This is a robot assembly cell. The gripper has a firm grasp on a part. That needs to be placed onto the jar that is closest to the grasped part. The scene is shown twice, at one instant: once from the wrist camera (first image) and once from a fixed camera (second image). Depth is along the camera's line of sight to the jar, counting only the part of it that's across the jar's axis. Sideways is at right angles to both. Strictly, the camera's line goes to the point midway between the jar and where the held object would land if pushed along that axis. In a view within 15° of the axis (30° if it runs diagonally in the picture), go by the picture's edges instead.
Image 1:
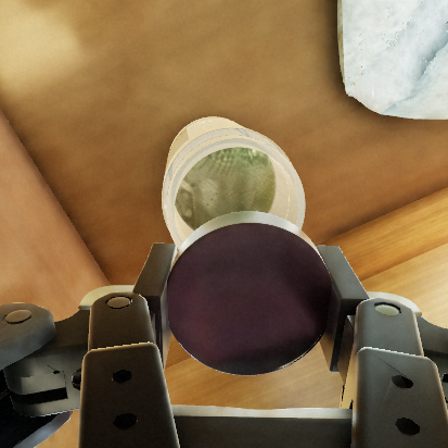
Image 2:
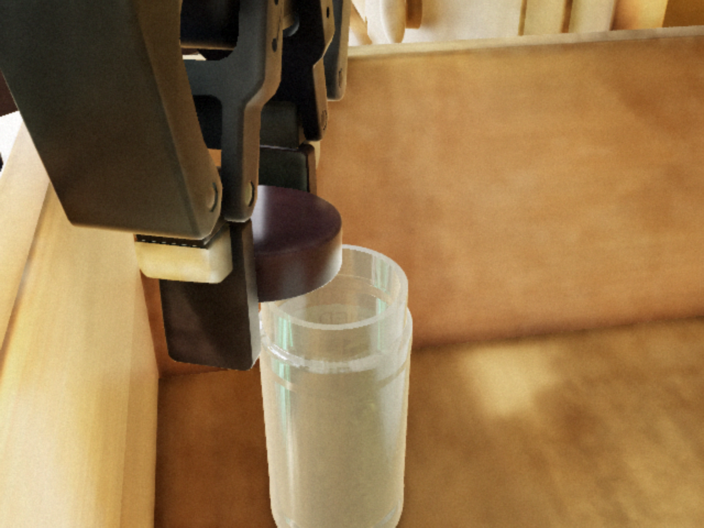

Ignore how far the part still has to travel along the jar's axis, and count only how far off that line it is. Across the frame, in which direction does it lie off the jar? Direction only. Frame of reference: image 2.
left

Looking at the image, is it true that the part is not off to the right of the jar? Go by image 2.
Yes

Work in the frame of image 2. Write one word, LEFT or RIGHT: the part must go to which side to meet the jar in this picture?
RIGHT

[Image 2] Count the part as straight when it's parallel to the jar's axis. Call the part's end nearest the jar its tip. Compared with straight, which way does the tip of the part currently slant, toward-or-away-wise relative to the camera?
Toward the camera

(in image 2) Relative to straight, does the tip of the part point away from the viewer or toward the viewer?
toward

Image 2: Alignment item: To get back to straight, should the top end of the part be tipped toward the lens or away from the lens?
The top end should be tipped 6° toward the lens.

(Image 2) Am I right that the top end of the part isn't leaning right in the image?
No

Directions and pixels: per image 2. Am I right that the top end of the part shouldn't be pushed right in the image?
Yes

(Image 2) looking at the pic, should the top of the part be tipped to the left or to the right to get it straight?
left

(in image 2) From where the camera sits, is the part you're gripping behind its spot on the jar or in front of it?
Behind
